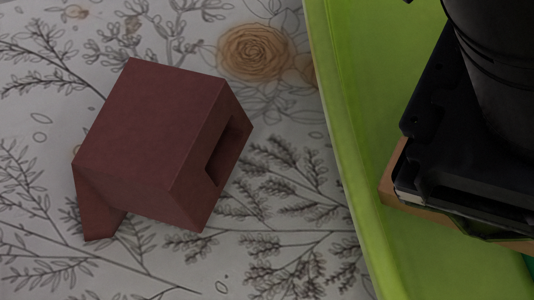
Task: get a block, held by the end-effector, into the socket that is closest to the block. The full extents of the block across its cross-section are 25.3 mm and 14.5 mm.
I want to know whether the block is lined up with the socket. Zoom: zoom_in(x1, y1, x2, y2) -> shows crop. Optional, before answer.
zoom_in(130, 0, 410, 280)
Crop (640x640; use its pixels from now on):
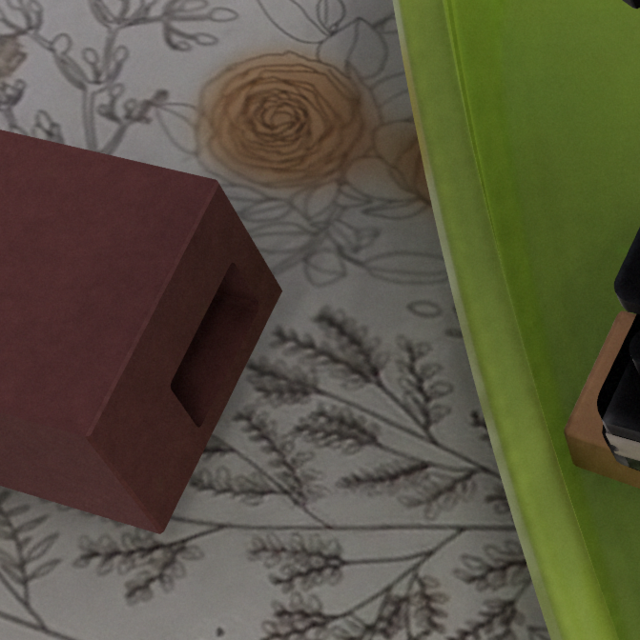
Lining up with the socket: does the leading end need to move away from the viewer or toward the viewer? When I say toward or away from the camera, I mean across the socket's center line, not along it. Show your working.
Leading end at (595, 386), socket at (215, 345)
Gap along the axis ≈ 71.0 mm
Pushed straight in, it lands at (244, 298)
Its miss has a component of 15.9 px away from the viewer
Scale that way ≈ 2.59 px/mm
Offset = 15.9 / 2.59 = 6.1 mm
So: Toward
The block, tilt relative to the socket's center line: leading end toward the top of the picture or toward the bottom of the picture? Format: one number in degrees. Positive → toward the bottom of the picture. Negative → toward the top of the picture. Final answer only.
-4
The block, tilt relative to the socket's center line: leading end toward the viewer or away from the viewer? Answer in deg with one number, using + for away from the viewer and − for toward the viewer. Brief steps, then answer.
If it were straight, the block would be seen about 69° from end-on
It's seen about 75° from end-on
Its tail end leans 75 - 69 = 6° away from the viewer, so its leading end points toward the viewer
So: -6
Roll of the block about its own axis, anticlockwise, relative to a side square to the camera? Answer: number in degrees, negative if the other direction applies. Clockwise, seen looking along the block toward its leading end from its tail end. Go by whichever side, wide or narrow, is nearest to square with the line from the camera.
-22
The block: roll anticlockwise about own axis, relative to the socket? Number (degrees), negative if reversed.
1
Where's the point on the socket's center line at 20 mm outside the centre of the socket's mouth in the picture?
(310, 370)
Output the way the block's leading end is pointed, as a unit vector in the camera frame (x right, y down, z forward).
[-0.88, -0.31, 0.36]
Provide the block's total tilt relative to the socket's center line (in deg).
7°
